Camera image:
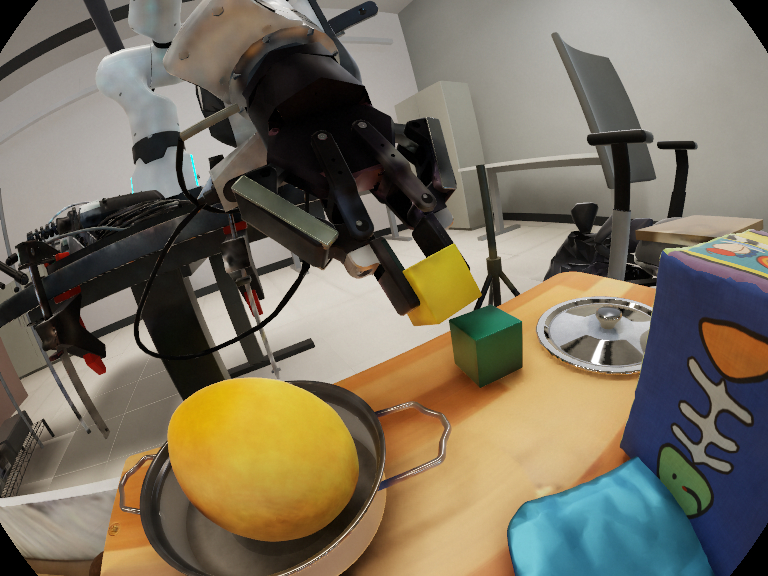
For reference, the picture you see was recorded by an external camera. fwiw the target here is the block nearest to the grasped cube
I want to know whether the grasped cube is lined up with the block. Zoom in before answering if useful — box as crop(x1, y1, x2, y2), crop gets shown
crop(340, 190, 580, 430)
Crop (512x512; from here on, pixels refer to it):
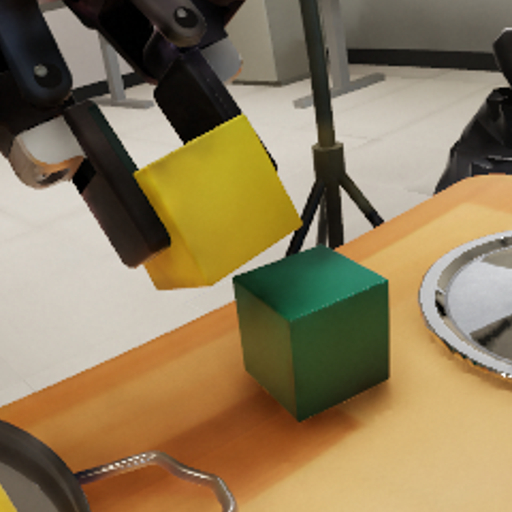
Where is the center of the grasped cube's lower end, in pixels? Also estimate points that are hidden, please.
[227, 260]
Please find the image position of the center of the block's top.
[308, 277]
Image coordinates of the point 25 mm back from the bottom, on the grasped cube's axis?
[178, 168]
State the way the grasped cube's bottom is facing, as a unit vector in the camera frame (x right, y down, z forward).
[0.48, 0.88, 0.00]
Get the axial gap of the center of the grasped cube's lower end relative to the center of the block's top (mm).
8.9 mm
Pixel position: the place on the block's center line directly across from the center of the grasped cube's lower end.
[305, 244]
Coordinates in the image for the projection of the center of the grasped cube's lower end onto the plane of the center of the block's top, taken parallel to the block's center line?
[232, 293]
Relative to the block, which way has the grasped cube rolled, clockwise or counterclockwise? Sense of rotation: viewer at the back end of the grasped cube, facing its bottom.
Counterclockwise
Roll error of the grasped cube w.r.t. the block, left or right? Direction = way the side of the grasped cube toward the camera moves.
Right
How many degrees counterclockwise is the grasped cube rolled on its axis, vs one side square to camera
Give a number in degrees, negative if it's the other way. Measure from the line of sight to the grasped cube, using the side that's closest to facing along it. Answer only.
26
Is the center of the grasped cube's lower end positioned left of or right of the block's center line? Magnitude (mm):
Left, 19.2 mm
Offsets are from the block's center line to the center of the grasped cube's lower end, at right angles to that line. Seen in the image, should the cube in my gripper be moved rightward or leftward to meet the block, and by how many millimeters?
Rightward, 19.2 mm
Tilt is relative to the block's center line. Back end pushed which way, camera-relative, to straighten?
Toward the camera.
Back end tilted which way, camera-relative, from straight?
Away from the camera.
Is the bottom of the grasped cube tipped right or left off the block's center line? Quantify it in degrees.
Right, 20°
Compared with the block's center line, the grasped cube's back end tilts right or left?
Left
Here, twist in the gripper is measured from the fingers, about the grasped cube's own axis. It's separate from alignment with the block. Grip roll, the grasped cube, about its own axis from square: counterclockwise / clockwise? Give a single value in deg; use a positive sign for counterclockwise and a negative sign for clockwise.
-3
